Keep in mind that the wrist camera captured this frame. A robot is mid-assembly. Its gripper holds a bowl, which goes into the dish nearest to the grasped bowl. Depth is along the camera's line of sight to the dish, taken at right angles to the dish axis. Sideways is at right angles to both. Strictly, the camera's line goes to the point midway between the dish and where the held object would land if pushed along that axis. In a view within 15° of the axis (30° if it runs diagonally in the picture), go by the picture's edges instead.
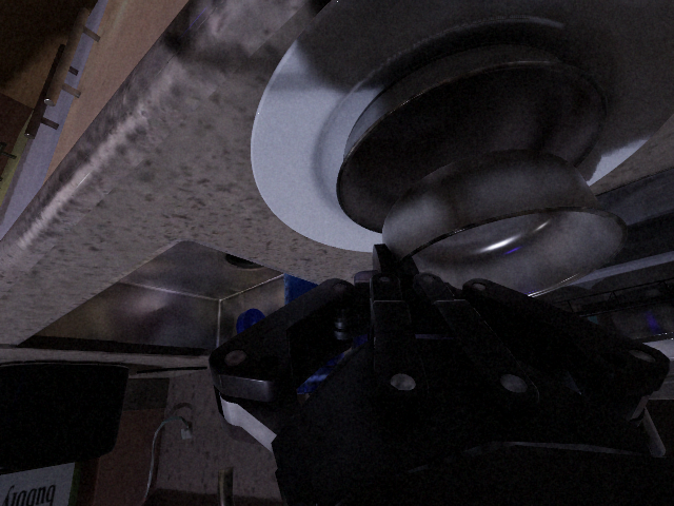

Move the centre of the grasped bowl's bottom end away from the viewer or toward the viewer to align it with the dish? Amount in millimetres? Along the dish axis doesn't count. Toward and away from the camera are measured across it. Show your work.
Leading end at (468, 209), dish at (457, 179)
Gap along the axis ≈ 11.1 mm
Pushed straight in, it lands at (463, 193)
Its miss has a component of 15.2 px away from the viewer
Scale that way ≈ 0.92 px/mm
Offset = 15.2 / 0.92 = 16.5 mm
=> 16.5 mm toward

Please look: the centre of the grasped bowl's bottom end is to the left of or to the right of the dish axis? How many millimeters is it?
0.8 mm right

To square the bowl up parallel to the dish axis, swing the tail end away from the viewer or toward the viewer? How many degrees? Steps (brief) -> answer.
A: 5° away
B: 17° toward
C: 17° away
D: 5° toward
If it were straight, the bowl would be seen about 63° from end-on
It's seen about 58° from end-on
Its tail end leans 63 - 58 = 5° toward the viewer, so its leading end points away from the viewer
=> A
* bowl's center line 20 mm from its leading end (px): (479, 239)
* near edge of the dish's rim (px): (429, 93)
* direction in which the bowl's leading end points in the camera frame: [-0.07, -0.87, 0.50]
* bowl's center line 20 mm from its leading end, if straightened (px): (478, 240)
